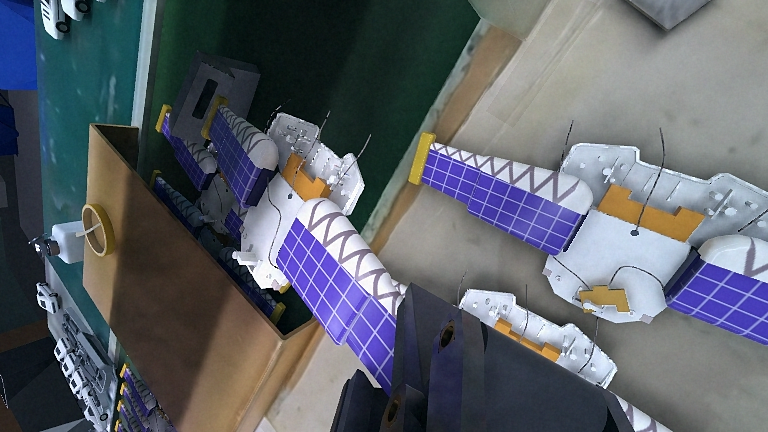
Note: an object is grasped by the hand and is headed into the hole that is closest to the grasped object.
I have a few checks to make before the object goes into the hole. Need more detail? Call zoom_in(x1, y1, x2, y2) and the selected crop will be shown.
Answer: zoom_in(130, 70, 320, 260)
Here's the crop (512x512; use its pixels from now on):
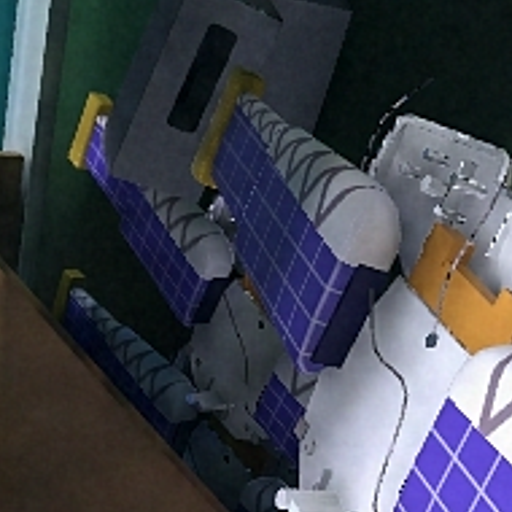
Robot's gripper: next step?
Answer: Swing the object's rear end 7° left and 3° farther from the camera, pivoting on its leading end. Move the object 1 mm left and 1 mm closer to the camera. Then guide it straight in.
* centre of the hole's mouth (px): (201, 80)
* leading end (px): (223, 122)
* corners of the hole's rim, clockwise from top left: (210, 21), (239, 34), (193, 135), (164, 124)
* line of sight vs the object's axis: 23°
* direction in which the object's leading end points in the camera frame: [-0.60, -0.54, 0.58]
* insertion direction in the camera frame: [-0.50, -0.63, 0.60]
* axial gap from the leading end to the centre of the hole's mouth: 34 mm
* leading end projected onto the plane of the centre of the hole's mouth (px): (206, 80)
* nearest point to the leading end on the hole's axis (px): (218, 121)
